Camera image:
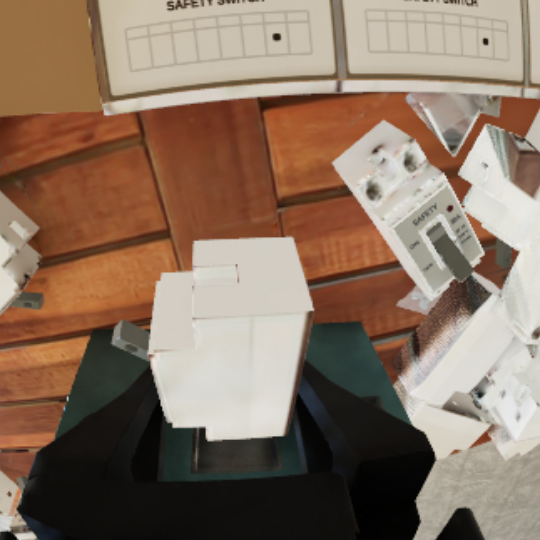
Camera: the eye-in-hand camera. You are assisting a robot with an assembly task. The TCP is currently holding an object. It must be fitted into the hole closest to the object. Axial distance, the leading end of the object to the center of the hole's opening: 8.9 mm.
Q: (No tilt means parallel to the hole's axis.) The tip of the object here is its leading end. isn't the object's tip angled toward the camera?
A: no
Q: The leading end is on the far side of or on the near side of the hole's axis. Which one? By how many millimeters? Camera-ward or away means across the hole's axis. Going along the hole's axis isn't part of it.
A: 11.3 mm to the far side
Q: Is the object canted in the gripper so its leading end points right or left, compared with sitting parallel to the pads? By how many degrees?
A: 0°
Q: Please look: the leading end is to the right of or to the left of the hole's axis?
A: right
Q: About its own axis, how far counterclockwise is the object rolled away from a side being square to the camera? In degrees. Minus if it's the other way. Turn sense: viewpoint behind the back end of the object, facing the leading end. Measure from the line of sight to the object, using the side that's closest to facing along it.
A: 5
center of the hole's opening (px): (234, 437)
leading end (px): (244, 404)
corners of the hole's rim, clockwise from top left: (195, 409), (269, 406), (279, 466), (194, 470)
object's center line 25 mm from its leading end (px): (245, 373)
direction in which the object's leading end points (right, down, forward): [0.03, 0.74, 0.68]
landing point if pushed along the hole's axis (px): (244, 418)
